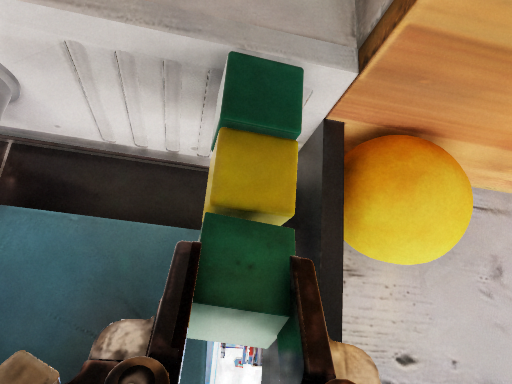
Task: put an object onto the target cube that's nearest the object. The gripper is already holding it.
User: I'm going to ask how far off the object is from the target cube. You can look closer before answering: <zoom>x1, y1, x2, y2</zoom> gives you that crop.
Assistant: <zoom>130, 174, 340, 384</zoom>
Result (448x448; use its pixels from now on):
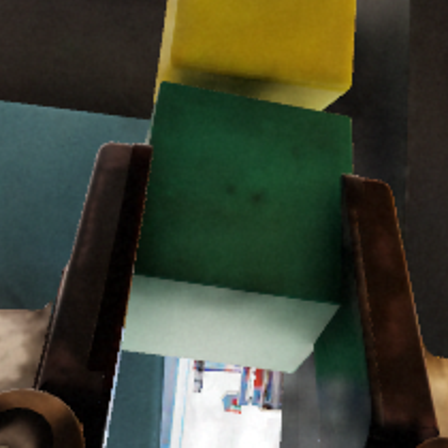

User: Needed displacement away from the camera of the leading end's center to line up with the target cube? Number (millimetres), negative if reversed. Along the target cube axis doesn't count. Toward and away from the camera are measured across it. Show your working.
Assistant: Leading end at [237, 147], target cube at [244, 102]
Gap along the axis ≈ 8.9 mm
Pushed straight on, it lands at [242, 94]
Its miss has a component of 7.4 px toward the camera
Scale that way ≈ 1.45 px/mm
Offset = 7.4 / 1.45 = 5.1 mm
Answer: +5.1

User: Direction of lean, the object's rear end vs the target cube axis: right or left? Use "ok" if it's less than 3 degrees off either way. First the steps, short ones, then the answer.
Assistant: Leading end at [237, 147]
20 mm back along its center line: [226, 265]
If it were straight, that would be at [225, 276]
The difference has a component of 0.5 px right
At about 6.71 px/mm, that's 0.5 / 6.71 = 0.1 mm
Its rear end leans asin(0.1 / 20) = 0° that way
Answer: ok

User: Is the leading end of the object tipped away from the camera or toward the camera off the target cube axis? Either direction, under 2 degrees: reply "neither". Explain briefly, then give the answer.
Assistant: If it were straight, the object would be seen about 80° from end-on
It's seen about 58° from end-on
Its rear end leans 80 - 58 = 22° toward the camera, so its leading end points away from the camera
Answer: away

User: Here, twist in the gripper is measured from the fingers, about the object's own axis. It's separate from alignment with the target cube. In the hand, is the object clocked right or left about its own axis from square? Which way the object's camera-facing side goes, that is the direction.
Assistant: right

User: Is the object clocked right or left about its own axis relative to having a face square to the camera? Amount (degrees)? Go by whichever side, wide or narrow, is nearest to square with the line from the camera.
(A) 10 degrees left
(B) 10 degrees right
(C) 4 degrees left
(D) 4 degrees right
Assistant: B
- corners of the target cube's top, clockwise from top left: [168, 68], [352, 93], [303, 128], [152, 109]
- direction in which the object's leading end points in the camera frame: [0.05, -0.76, 0.65]
